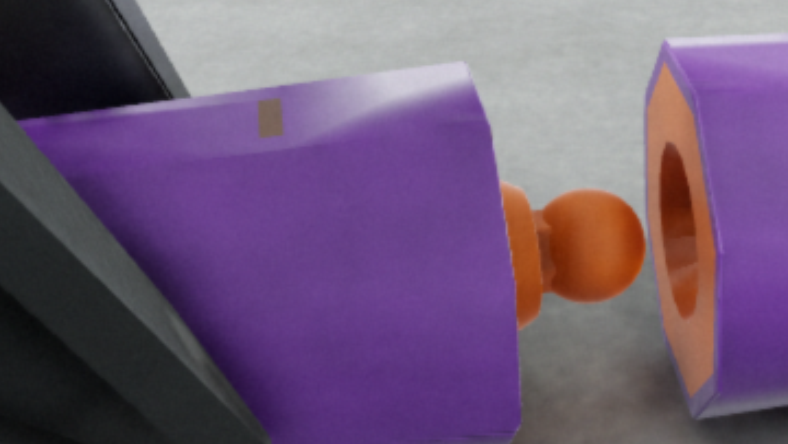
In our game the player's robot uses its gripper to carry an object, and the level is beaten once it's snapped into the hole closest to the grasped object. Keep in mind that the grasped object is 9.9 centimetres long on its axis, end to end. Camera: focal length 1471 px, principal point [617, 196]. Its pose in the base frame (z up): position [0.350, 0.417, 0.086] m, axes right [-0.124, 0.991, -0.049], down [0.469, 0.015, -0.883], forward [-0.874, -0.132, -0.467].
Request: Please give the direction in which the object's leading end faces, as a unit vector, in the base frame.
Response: [-0.35, 0.94, -0.04]

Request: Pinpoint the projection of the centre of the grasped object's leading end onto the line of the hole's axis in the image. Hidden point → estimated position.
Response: [643, 235]

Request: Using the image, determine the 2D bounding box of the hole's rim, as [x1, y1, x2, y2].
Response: [661, 145, 697, 318]

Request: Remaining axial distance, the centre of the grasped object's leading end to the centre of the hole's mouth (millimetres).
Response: 3.4 mm

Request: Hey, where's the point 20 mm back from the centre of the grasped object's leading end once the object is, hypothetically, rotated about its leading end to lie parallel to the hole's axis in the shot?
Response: [433, 262]

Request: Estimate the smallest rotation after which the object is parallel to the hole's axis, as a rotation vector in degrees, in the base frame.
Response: [1, 0, -3]

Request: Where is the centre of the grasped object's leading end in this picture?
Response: [643, 238]

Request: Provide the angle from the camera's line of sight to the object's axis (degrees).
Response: 77.6

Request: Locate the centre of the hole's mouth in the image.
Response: [678, 231]

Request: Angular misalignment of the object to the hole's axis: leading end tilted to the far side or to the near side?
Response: Far side

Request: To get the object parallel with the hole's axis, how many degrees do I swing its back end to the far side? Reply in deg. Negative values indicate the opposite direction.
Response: +3.4

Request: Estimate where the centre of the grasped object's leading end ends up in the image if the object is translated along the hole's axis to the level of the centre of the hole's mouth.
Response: [678, 234]

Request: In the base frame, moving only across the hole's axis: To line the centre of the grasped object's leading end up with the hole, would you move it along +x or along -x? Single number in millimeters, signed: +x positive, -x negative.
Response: 0.0

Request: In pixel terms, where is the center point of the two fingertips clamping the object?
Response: [228, 374]

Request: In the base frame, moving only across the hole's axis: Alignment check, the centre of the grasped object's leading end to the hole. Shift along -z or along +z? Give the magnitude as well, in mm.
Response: 0.4 mm +z

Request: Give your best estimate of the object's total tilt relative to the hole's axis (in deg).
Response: 3.5
